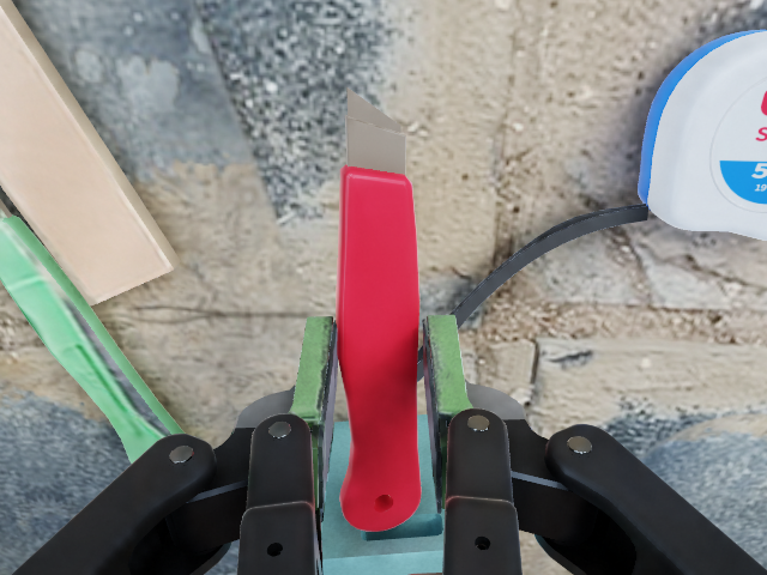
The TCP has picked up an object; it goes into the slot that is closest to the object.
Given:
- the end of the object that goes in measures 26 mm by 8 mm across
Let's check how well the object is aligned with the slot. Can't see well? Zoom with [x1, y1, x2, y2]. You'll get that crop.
[200, 205, 570, 575]
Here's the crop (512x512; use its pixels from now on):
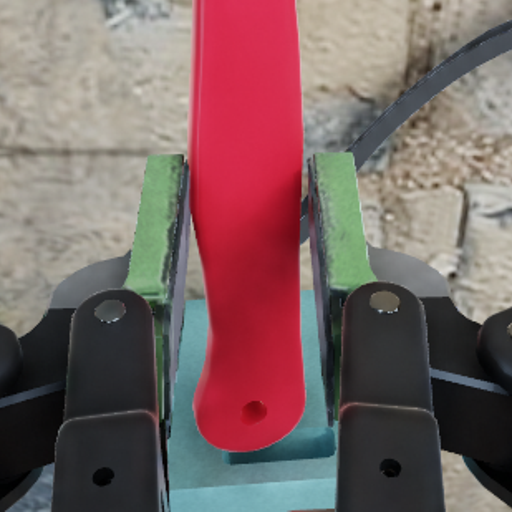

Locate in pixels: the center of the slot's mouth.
(278, 445)

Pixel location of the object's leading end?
(250, 440)

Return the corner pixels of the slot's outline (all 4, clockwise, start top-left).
(223, 434), (333, 425), (337, 456), (221, 465)

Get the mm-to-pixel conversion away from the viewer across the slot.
3.3

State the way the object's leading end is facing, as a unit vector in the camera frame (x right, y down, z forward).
[0.02, 0.87, 0.49]

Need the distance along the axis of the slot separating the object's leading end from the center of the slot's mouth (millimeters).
2.9 mm

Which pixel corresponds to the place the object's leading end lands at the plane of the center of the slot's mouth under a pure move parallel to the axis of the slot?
(251, 449)

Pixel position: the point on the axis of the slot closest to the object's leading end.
(277, 436)

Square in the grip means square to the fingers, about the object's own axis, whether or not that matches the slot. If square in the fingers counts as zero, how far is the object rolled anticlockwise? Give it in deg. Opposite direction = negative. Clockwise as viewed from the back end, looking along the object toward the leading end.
13

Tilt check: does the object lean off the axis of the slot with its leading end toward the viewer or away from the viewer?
Away

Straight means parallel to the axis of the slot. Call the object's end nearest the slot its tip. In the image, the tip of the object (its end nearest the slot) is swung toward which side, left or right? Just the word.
left

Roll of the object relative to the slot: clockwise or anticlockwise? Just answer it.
Anticlockwise

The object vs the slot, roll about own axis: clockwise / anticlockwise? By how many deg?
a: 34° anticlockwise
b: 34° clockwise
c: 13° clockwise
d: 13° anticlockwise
d

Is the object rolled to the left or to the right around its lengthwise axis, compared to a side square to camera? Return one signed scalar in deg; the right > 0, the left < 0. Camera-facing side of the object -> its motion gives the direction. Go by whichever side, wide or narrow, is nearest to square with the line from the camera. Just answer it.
12
